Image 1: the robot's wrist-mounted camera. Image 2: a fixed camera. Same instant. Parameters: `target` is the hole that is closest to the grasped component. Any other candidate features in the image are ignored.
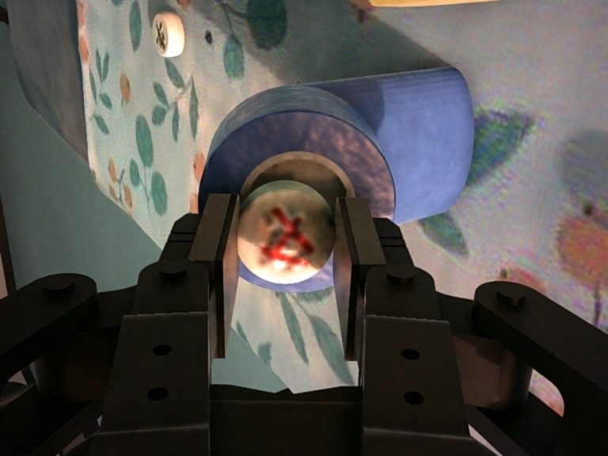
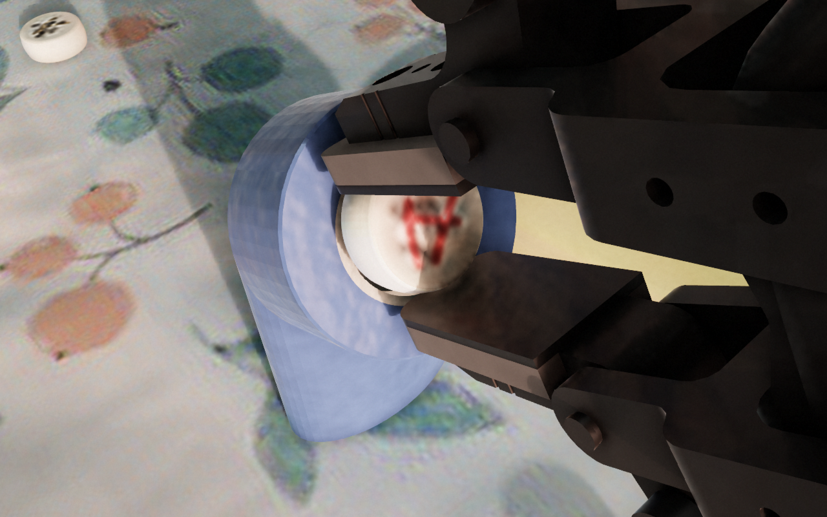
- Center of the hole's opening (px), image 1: (297, 207)
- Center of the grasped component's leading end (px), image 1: (284, 225)
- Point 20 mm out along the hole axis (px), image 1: (300, 242)
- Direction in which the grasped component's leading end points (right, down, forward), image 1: [-0.03, -0.31, 0.95]
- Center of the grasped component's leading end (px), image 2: (396, 220)
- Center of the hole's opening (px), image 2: (409, 224)
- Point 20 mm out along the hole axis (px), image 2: (474, 233)
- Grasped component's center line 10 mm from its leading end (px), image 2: (432, 219)
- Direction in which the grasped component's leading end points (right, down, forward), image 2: [-0.60, -0.04, 0.80]
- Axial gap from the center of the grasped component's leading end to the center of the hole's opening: 3 mm
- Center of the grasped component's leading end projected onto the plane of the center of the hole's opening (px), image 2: (387, 218)
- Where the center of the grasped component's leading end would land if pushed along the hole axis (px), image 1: (284, 220)

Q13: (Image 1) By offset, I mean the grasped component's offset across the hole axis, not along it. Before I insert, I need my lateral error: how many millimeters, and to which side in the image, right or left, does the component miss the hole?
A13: 3 mm, left

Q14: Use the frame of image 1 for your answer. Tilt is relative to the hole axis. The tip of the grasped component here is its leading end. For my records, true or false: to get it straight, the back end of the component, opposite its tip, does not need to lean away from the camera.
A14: False

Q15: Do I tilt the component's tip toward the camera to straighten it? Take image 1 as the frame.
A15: Yes.

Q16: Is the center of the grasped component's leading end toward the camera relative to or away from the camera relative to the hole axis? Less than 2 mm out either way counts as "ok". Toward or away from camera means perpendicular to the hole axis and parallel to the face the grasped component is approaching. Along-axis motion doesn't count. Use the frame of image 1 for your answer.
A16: Away

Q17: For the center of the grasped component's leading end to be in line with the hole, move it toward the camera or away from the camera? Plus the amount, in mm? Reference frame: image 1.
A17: 3 mm toward

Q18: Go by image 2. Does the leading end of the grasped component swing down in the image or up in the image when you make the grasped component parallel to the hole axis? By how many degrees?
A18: 5° up
